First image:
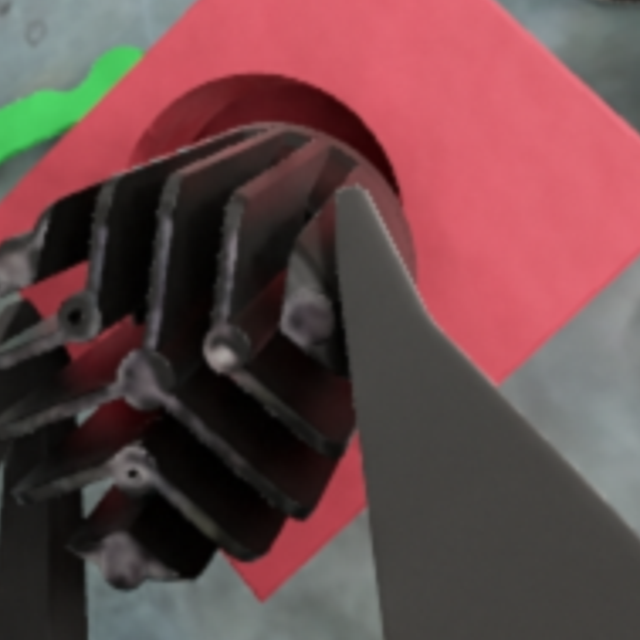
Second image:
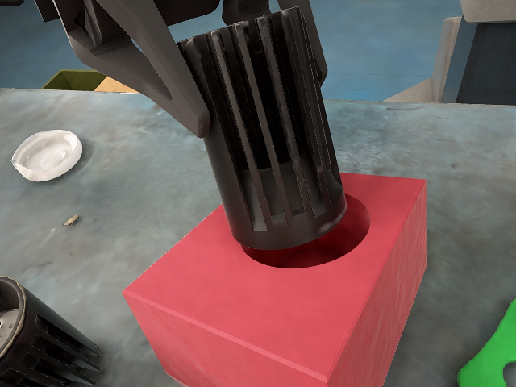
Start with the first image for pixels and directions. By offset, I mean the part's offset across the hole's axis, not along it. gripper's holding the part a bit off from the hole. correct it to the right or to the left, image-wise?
to the left
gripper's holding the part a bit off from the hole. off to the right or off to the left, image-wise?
to the right
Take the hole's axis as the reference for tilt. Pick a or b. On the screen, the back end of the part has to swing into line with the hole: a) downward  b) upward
b
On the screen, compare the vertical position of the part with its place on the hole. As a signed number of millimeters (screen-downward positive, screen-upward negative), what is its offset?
+7.3 mm
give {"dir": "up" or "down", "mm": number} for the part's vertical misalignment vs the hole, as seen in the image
{"dir": "down", "mm": 7.3}
